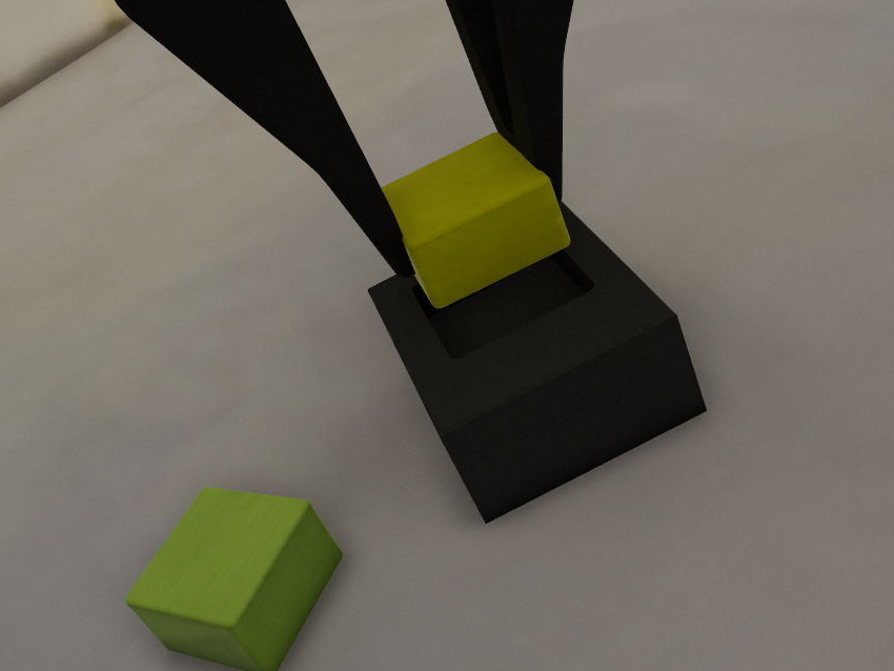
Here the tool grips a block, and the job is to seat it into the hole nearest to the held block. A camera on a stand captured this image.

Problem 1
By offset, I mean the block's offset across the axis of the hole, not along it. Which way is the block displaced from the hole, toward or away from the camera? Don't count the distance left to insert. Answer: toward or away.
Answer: away
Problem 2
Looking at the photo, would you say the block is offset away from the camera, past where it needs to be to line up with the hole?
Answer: Yes
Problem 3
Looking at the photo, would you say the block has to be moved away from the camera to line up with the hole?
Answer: No
